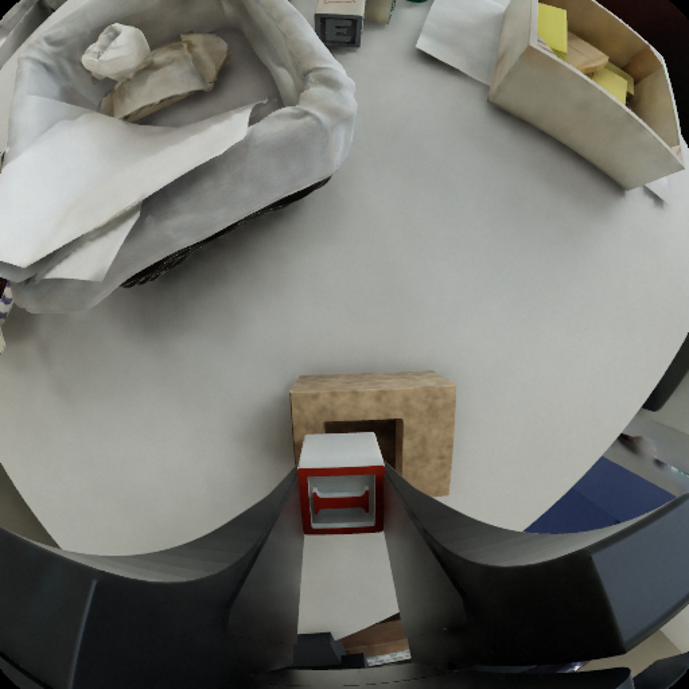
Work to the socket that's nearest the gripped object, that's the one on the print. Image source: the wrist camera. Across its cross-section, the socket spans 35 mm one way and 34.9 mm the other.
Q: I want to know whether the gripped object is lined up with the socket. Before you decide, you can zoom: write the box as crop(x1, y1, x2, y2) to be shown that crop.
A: crop(210, 340, 460, 590)
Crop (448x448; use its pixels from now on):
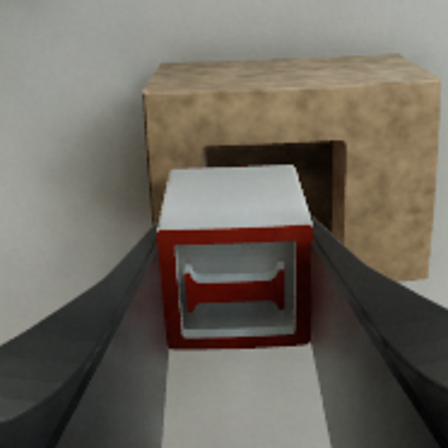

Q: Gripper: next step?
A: Move the gripped object 10.3 mm right. Then guide it straight in.

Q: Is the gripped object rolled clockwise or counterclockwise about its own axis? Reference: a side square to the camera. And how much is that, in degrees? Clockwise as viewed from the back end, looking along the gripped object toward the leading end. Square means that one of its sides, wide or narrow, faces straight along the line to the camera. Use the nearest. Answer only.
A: 1 deg clockwise
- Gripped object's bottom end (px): (234, 222)
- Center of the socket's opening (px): (275, 209)
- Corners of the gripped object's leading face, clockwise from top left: (168, 168), (295, 164), (294, 270), (177, 274)
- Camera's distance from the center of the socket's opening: 14.7 cm
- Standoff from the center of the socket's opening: 3.0 mm
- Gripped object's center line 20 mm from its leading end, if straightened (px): (234, 263)
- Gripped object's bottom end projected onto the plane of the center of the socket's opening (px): (234, 217)
